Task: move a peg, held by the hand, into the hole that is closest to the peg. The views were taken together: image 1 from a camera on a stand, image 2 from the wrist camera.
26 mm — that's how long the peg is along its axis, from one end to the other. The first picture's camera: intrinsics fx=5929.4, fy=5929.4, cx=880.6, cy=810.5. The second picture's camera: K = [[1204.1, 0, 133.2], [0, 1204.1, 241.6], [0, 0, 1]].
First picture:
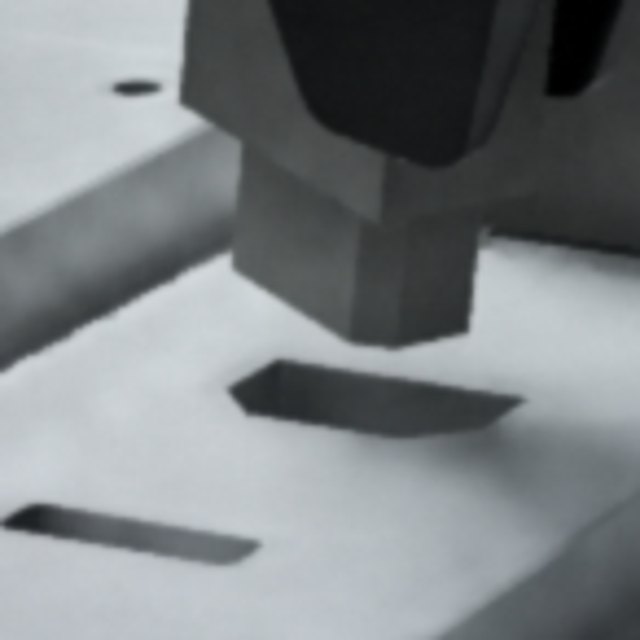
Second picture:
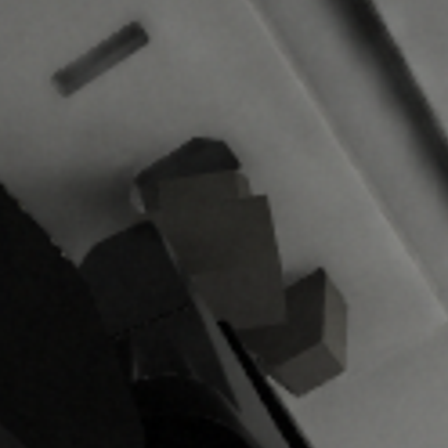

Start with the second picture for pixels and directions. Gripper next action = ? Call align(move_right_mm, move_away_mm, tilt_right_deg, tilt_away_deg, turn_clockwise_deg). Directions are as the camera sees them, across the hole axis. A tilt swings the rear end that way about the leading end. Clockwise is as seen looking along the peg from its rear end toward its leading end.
align(-1.8, -0.1, 9, -1, 0)
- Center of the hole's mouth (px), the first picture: [364, 401]
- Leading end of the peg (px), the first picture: [340, 294]
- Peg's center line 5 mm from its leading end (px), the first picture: [347, 222]
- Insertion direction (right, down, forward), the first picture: [0.00, 0.92, 0.40]
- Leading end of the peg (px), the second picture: [199, 194]
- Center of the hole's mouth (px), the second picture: [180, 176]
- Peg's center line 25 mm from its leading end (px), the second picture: [212, 299]
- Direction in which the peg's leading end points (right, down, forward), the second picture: [-0.04, -0.65, 0.76]
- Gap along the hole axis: 6.8 mm
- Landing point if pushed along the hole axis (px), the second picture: [190, 172]
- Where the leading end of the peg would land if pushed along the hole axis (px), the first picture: [344, 395]

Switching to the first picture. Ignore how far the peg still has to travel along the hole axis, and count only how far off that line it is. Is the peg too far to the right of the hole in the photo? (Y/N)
N

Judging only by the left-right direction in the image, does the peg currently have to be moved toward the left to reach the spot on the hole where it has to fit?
No

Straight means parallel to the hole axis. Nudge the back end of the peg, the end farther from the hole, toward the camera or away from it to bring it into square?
Away from it

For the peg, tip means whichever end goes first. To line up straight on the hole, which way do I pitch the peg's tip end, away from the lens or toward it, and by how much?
Toward the lens, 6°
